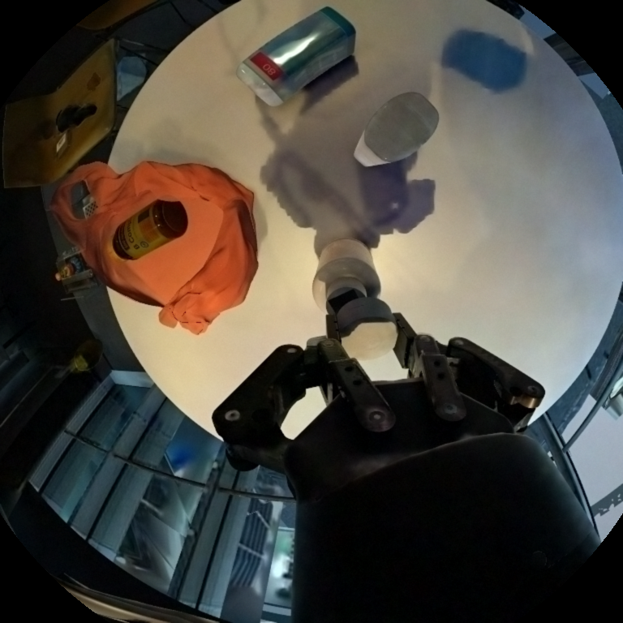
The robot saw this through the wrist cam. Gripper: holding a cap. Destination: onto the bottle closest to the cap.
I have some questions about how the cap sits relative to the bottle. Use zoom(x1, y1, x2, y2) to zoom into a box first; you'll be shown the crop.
zoom(310, 230, 430, 350)
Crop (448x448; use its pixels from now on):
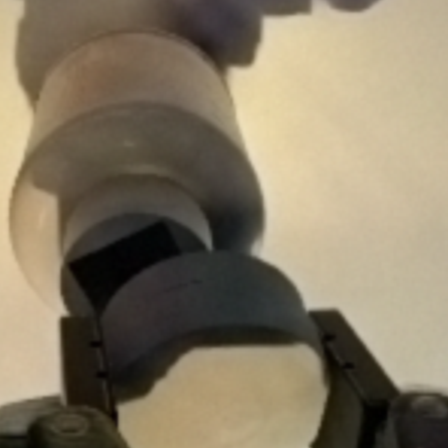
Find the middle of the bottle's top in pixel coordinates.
(138, 285)
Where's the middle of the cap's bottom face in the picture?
(202, 337)
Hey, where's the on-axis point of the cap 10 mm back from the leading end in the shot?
(210, 376)
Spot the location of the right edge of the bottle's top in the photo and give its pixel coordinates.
(218, 279)
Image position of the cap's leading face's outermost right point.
(306, 324)
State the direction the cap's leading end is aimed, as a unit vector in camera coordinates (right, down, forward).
[0.01, -0.64, 0.77]
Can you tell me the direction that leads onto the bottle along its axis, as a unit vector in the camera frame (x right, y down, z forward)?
[0.11, -0.51, 0.85]
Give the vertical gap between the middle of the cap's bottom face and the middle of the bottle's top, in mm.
19.0
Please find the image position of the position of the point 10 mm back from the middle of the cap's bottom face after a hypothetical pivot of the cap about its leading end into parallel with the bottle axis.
(206, 369)
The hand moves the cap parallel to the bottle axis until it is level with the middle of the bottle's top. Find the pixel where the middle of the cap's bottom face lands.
(196, 284)
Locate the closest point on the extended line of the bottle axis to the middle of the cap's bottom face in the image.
(139, 337)
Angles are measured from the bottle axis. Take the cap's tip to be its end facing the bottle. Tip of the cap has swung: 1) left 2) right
1
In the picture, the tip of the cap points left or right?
left
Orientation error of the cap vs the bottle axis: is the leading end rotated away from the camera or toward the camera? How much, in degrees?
10° toward
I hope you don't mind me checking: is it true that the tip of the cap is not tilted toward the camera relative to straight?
No
